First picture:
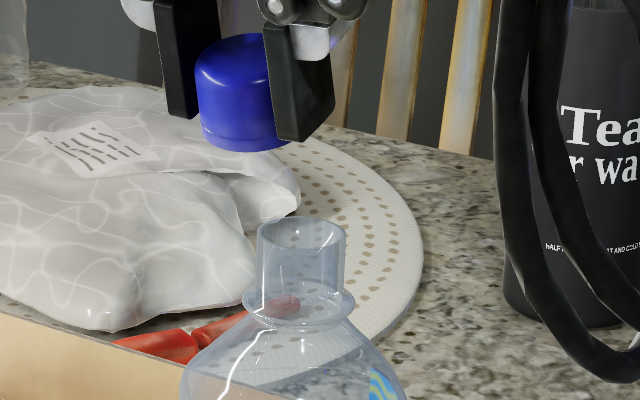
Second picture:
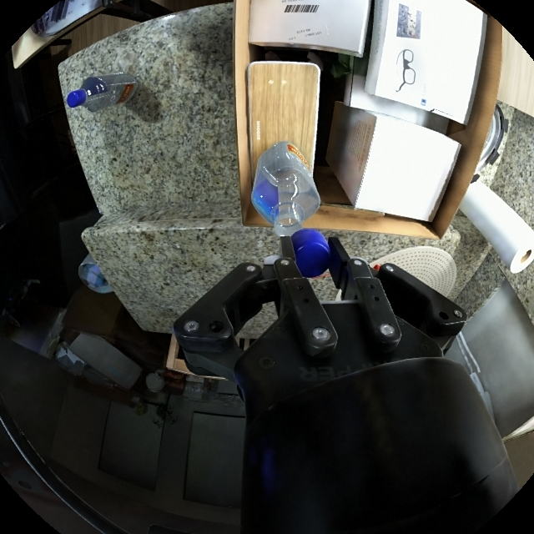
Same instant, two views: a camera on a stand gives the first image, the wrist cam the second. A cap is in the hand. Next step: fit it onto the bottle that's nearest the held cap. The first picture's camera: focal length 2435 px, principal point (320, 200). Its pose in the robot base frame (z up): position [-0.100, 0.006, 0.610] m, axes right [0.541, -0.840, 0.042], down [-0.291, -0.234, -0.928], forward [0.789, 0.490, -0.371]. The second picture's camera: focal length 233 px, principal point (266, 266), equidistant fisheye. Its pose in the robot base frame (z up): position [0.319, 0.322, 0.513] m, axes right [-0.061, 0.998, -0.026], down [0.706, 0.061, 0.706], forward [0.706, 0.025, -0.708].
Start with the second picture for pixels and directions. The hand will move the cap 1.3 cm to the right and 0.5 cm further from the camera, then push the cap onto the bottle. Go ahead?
No. That move goes the wrong way. Tilt the cap's tail end 4.1° to the left and 12.4° further from the camera, pivoting on its leading end. Shift the cap 1.3 cm to the left and 0.5 cm further from the camera. Then push it straight on.
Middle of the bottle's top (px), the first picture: (301, 233)
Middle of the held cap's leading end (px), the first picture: (256, 124)
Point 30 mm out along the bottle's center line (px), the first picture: (305, 133)
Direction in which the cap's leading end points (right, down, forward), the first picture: [0.10, 0.84, 0.53]
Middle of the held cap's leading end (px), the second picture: (306, 246)
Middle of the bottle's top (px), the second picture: (288, 228)
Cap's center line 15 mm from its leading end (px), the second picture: (309, 256)
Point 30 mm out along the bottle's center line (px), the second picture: (290, 251)
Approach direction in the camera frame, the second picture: [0.03, -0.71, 0.71]
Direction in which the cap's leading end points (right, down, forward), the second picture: [-0.01, -0.53, 0.85]
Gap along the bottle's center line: 3.2 cm
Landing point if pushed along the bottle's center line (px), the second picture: (302, 222)
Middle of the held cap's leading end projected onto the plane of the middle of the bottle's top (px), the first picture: (252, 231)
